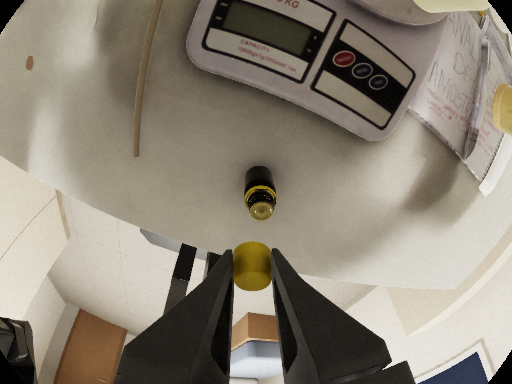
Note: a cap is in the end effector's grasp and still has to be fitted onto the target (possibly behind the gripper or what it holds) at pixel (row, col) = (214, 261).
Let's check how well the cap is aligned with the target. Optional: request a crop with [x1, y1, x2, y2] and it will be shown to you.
[200, 200, 300, 300]
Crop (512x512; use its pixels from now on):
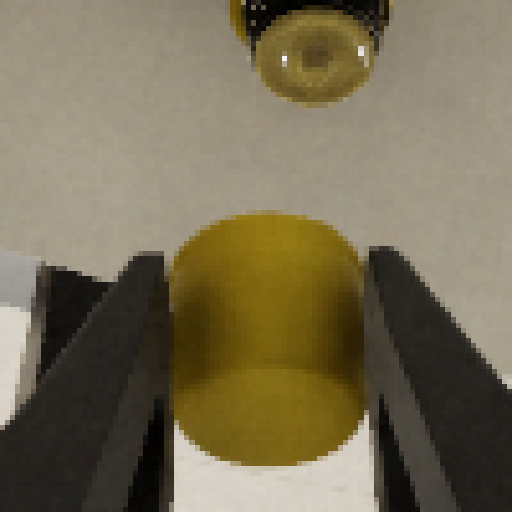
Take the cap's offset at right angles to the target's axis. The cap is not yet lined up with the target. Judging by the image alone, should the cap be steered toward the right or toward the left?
Toward the right
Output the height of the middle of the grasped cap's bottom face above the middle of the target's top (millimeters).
29 mm
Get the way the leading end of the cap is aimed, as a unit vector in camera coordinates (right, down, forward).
[-0.03, -0.49, 0.87]
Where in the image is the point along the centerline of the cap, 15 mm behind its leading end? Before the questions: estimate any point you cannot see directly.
(269, 388)
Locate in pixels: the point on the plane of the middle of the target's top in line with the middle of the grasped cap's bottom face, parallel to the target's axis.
(264, 113)
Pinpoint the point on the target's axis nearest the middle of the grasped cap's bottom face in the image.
(330, 242)
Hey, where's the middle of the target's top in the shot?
(316, 74)
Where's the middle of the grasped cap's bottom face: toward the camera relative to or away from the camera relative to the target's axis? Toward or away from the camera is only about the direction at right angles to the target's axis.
away
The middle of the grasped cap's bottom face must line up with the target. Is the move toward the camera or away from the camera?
toward
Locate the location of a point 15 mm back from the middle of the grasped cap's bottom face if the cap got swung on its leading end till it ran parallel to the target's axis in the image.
(269, 393)
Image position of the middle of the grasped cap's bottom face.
(267, 282)
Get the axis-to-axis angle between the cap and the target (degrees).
3.0°
